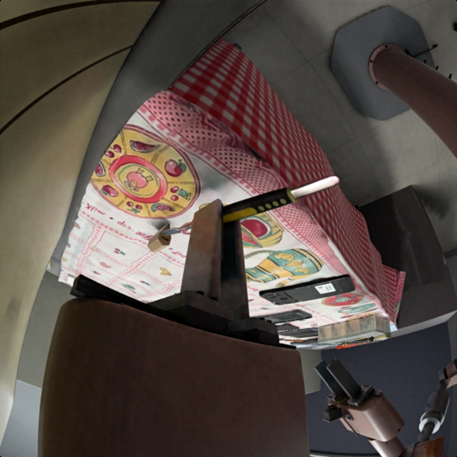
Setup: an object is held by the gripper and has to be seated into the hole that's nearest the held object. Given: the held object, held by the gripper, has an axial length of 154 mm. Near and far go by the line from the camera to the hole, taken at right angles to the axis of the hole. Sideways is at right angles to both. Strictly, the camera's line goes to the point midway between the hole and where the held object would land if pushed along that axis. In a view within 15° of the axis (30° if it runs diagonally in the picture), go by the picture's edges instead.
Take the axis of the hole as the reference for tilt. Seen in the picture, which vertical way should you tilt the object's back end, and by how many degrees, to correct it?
Up, 9°

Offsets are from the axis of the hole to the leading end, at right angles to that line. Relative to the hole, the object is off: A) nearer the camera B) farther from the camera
A

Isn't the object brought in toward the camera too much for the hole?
Yes
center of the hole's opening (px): [164, 238]
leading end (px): [162, 234]
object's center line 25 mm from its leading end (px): [178, 228]
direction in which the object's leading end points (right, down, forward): [-0.76, 0.20, 0.62]
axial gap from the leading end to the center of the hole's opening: 5.0 mm
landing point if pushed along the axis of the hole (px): [159, 235]
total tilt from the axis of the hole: 9°
